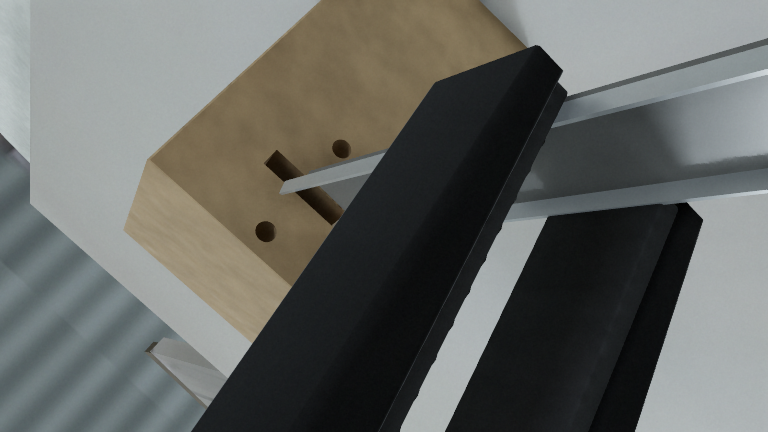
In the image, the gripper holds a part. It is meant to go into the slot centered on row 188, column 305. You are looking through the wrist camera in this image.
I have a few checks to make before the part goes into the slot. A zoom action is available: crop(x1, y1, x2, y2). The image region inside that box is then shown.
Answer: crop(200, 120, 450, 370)
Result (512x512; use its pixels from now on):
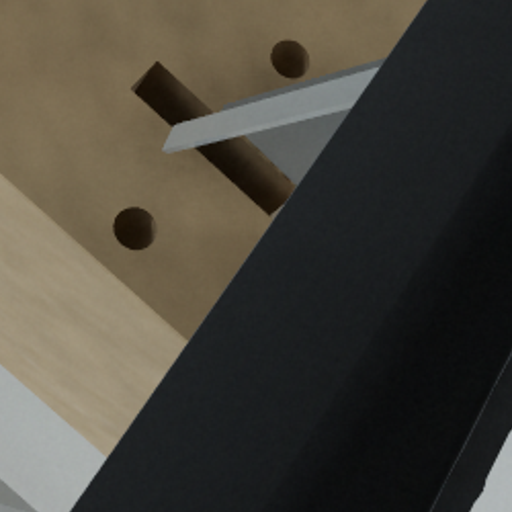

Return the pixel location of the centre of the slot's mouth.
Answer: x=215, y=140

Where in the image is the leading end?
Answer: x=248, y=182

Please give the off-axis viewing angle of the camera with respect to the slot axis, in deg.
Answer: 25.5°

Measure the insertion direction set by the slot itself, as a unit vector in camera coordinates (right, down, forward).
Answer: [-0.39, 0.28, 0.88]

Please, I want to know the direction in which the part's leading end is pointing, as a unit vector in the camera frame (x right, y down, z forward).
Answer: [-0.54, 0.08, 0.84]

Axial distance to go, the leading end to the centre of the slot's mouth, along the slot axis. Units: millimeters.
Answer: 5 mm

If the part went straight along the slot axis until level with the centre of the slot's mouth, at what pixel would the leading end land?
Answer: x=232, y=197

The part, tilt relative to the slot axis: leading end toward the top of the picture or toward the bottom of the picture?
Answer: up

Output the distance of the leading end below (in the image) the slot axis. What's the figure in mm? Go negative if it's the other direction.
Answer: 6

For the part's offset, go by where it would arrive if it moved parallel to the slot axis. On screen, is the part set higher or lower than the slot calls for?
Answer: lower

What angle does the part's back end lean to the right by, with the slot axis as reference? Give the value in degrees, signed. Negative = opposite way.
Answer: 10.0

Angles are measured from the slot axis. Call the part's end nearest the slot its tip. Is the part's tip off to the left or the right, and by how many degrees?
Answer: The left, 10.0°

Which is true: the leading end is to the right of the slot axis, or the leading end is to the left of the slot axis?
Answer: right

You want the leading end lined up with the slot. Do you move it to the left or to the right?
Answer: left

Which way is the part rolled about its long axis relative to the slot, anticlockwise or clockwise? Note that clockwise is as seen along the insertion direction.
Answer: anticlockwise

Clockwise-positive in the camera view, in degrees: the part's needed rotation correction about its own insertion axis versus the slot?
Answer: 16.8°

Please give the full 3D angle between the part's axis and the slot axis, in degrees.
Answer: 14.3°
